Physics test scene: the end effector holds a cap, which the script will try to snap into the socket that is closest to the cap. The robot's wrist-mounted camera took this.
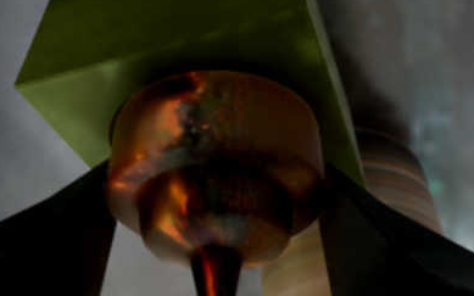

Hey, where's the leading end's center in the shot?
(216, 137)
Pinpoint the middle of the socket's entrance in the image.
(207, 144)
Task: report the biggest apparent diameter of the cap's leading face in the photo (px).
203 px
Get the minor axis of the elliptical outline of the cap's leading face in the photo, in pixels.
120 px
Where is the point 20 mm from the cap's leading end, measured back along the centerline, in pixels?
(215, 201)
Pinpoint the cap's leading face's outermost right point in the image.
(317, 140)
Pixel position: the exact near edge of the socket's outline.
(209, 75)
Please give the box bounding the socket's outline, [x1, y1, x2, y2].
[108, 76, 306, 197]
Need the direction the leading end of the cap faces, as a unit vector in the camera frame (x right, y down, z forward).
[0.01, -0.71, 0.71]
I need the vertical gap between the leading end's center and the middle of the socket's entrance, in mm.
3 mm
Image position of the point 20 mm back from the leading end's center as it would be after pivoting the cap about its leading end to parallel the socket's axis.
(215, 200)
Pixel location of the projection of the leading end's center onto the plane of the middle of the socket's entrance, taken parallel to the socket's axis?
(216, 129)
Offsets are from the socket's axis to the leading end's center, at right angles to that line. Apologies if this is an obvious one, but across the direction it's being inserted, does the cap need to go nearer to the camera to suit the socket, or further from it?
further
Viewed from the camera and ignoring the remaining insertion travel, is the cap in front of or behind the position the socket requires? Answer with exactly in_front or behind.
in_front
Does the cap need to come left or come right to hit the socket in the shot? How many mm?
Left, 3 mm
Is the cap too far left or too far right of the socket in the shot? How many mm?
Right, 3 mm
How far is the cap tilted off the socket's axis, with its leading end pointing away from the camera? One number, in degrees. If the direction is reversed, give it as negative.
-2
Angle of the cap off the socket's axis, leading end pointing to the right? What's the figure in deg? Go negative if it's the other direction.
0
